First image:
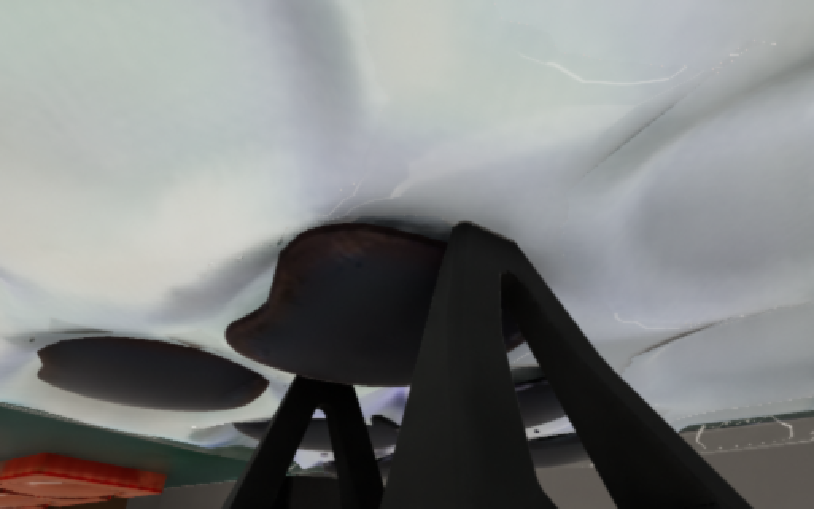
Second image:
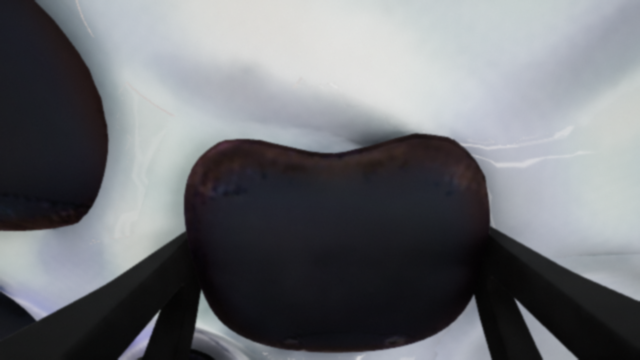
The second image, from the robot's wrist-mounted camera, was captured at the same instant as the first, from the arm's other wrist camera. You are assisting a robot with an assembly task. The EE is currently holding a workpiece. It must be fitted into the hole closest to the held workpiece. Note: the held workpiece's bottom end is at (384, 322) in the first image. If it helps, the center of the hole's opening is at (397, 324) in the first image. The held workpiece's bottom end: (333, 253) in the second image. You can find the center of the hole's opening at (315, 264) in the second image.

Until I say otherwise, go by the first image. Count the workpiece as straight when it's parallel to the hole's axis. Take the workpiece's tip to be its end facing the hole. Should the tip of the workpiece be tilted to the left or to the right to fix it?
The tip should be tilted to the right.
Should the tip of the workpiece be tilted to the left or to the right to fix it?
The tip should be tilted to the right.
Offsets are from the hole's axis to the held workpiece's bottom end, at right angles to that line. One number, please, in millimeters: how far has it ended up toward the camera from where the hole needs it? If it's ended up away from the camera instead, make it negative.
+8.9 mm
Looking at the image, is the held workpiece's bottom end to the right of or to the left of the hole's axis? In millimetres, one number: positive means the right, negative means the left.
-3.6
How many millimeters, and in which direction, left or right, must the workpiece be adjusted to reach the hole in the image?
3.6 mm, right
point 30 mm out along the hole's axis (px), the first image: (398, 431)
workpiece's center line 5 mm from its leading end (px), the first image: (384, 339)
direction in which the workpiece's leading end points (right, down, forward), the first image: [-0.05, -0.82, 0.57]
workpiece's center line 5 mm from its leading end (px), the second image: (333, 266)
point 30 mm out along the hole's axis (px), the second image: (308, 357)
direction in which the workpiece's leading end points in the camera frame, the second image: [0.03, -0.56, 0.83]
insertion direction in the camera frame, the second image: [0.04, -0.54, 0.84]
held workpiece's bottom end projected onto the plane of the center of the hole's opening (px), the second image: (334, 243)
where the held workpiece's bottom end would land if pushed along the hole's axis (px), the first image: (384, 309)
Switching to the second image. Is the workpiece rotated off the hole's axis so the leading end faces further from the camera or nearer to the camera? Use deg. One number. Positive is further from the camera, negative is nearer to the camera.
-1
